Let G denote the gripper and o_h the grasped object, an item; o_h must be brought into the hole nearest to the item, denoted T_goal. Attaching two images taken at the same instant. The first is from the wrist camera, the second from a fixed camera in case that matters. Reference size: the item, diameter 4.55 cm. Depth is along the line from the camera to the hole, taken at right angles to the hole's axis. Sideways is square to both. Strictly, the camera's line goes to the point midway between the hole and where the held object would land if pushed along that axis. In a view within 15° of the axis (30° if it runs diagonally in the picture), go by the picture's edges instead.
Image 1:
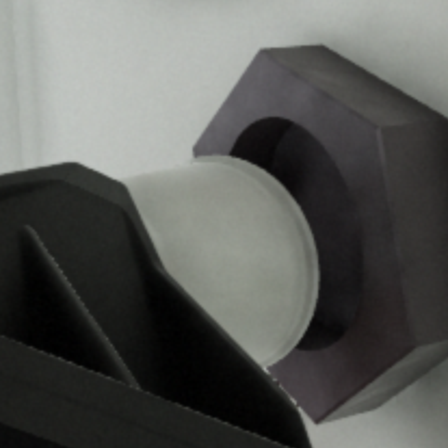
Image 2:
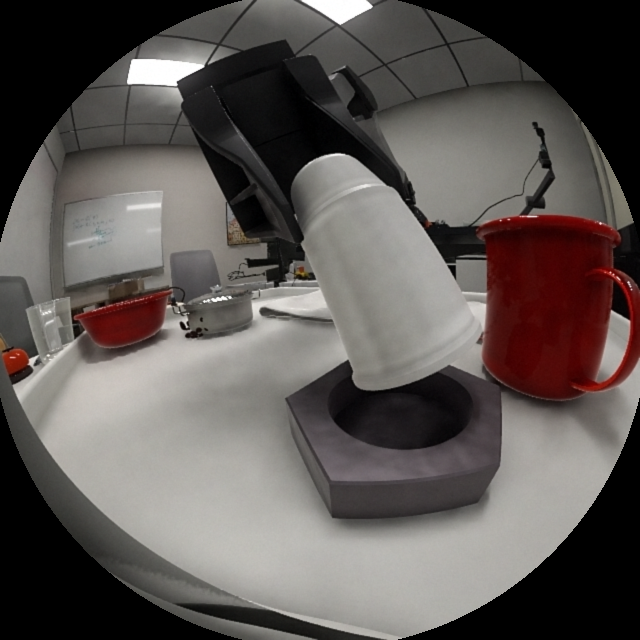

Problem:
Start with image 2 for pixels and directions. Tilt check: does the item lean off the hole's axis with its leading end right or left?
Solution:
right
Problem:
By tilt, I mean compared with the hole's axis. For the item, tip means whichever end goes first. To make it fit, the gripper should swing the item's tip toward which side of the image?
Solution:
Left
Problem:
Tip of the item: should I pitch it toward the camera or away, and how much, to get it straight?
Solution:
Away, 5°
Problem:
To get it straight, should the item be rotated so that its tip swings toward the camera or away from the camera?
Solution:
Away from the camera
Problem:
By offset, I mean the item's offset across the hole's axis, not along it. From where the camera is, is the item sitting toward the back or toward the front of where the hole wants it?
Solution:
back
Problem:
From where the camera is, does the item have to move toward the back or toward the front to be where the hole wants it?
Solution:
front
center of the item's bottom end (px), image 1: [223, 261]
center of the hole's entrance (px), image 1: [284, 231]
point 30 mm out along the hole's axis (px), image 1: [167, 250]
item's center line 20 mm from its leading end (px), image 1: [171, 272]
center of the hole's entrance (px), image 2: [401, 397]
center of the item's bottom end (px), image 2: [417, 353]
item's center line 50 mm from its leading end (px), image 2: [349, 219]
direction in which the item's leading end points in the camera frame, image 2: [0.43, 0.90, -0.05]
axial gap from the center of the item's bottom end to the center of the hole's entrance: 14.9 mm
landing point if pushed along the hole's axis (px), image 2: [414, 392]
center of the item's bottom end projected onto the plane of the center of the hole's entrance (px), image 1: [279, 251]
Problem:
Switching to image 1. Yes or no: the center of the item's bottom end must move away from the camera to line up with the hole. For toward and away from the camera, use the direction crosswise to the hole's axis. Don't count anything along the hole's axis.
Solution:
no
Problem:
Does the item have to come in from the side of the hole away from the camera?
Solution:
Yes
